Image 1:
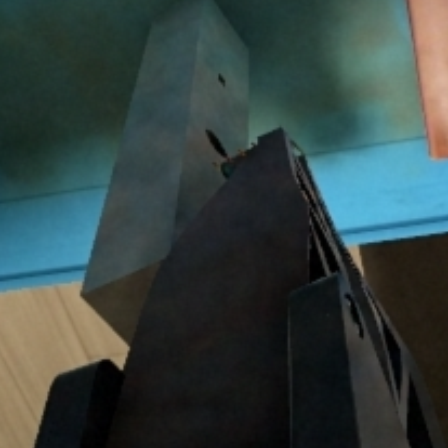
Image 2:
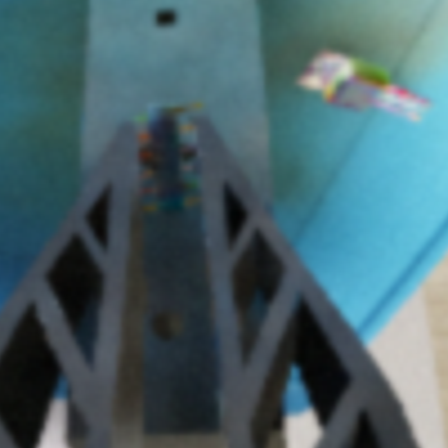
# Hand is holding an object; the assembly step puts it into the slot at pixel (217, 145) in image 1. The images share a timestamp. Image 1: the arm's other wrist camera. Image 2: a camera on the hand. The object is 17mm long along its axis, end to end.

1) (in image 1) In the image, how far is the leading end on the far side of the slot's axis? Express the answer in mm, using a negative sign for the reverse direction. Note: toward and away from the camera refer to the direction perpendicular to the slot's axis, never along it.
-7

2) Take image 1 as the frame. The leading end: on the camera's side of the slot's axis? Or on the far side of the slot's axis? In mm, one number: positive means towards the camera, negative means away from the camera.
7

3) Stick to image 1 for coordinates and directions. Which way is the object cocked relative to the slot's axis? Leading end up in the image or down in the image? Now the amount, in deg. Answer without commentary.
Down, 2°

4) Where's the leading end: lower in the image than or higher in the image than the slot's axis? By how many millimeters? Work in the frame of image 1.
Lower, 6 mm

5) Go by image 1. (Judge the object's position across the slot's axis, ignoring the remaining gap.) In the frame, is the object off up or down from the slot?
down

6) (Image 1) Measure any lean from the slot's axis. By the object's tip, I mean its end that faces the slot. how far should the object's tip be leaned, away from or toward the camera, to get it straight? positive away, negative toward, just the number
+8°

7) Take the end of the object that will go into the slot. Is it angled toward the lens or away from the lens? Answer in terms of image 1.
Toward the lens
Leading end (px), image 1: x=221, y=176
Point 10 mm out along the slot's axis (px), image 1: x=256, y=126
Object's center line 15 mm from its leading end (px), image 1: x=285, y=144
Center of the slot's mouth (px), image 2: x=167, y=154
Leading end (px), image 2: x=175, y=208
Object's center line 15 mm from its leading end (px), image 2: x=169, y=121
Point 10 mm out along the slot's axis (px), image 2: x=157, y=105
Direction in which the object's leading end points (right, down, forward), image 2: [0.11, 0.65, 0.75]
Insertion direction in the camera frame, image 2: [0.18, 0.54, 0.82]
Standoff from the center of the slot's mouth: 1 mm
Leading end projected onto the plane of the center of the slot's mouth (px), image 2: x=176, y=212
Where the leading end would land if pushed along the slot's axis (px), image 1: x=218, y=178
